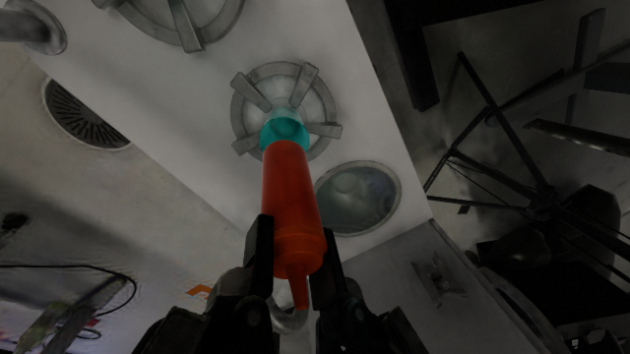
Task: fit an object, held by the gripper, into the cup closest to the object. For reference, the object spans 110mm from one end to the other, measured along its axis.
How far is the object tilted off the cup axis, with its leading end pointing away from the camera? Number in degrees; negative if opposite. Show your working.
If it were straight, the object would be seen about 26° from end-on
It's seen about 37° from end-on
Its rear end leans 37 - 26 = 11° farther from the camera, so its leading end points closer to the camera
=> -11
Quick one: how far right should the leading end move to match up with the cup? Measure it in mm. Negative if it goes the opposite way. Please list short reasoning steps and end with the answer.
Leading end at (284, 157), cup at (284, 141)
Gap along the axis ≈ 34.5 mm
Pushed straight in, it lands at (285, 141)
Its miss has a component of 0.7 px right
Scale that way ≈ 1.05 px/mm
Offset = 0.7 / 1.05 = 0.7 mm
=> -0.7
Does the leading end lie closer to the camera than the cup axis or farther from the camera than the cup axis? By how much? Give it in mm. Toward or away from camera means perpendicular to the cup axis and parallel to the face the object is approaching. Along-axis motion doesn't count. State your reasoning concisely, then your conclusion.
Leading end at (284, 157), cup at (284, 141)
Gap along the axis ≈ 34.5 mm
Pushed straight in, it lands at (285, 141)
Its miss has a component of 0.1 px closer to the camera
Scale that way ≈ 0.98 px/mm
Offset = 0.1 / 0.98 = 0.1 mm
=> Closer, 0.1 mm
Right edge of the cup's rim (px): (308, 143)
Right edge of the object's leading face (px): (305, 157)
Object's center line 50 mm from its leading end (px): (285, 204)
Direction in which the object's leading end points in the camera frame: [-0.11, -0.68, 0.73]
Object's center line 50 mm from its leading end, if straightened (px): (283, 192)
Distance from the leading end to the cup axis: 0.6 mm
